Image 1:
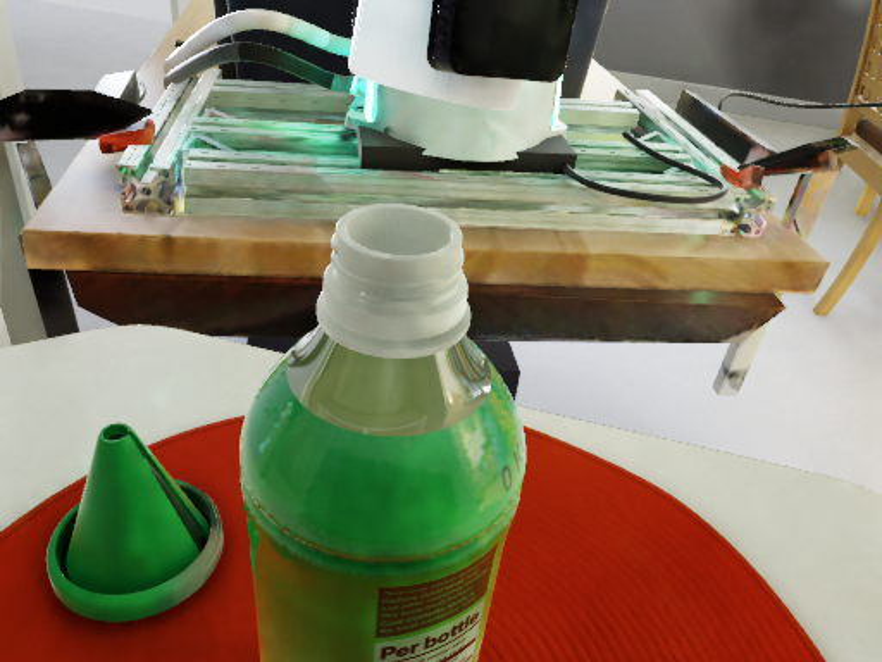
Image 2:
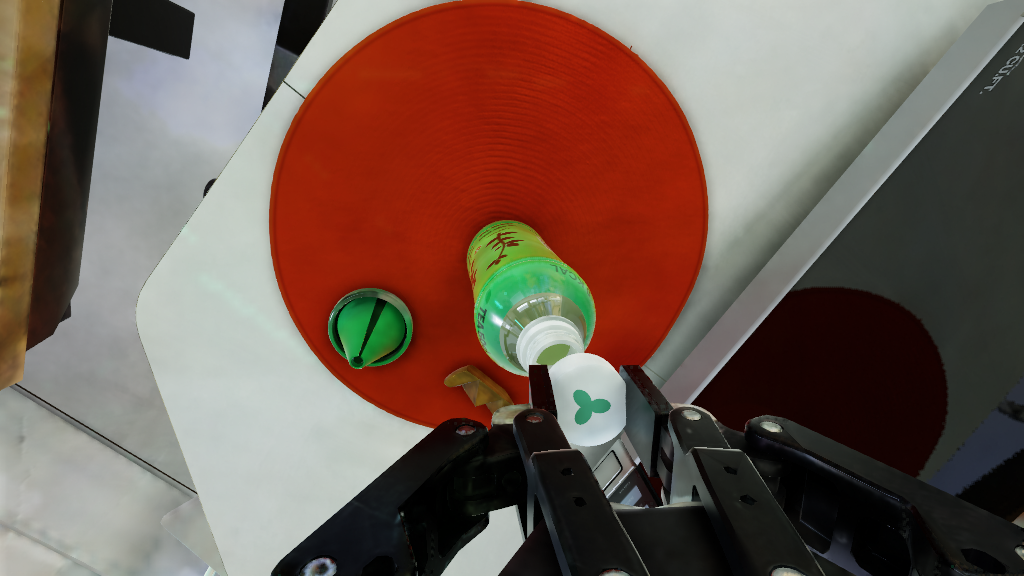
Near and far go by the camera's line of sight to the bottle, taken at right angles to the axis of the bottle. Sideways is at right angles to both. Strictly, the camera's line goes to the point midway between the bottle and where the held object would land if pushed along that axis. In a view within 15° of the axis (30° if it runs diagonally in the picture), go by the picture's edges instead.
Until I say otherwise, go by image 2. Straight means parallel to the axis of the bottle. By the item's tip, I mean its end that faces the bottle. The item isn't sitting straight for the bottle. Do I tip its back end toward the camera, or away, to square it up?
Away
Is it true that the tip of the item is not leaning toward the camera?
Yes
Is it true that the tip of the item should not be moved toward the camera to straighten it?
No
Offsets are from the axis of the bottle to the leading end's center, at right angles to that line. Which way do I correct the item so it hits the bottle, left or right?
left
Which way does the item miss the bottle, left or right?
right
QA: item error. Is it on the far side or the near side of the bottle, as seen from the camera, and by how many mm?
Near side, 2 mm
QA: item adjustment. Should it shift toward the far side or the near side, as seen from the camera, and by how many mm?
Far side, 2 mm
